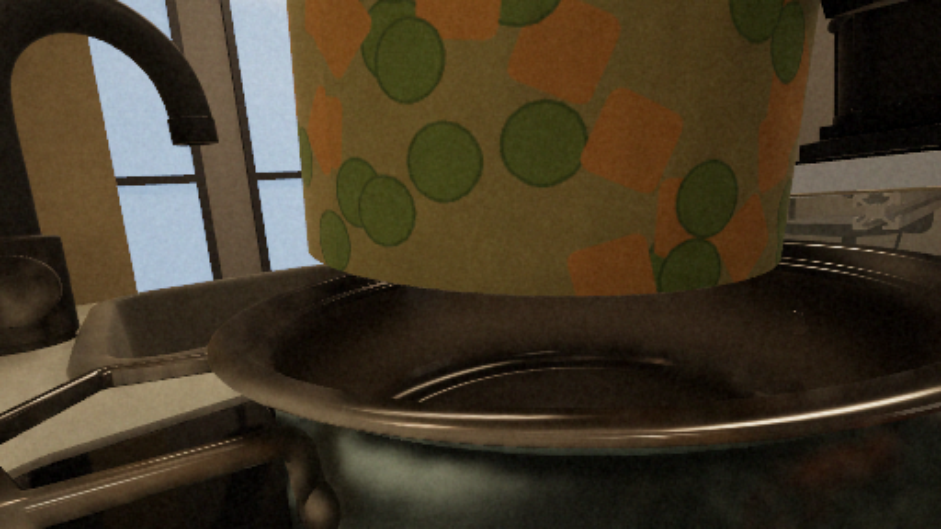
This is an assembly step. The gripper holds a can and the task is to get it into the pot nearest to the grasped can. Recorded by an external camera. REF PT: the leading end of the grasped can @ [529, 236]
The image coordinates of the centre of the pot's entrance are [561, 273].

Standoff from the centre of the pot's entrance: 7 mm
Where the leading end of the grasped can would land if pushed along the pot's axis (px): [532, 278]
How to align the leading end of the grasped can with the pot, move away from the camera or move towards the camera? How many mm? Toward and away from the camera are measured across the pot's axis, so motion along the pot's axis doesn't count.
2 mm away
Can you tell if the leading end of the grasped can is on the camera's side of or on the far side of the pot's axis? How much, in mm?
2 mm to the camera's side
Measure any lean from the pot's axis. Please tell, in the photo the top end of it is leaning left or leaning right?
right
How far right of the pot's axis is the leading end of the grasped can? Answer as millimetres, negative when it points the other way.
-5
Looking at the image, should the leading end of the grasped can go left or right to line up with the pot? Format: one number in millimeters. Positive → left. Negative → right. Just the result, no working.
-5
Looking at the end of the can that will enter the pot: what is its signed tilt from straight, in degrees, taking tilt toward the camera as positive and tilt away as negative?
-4.6°
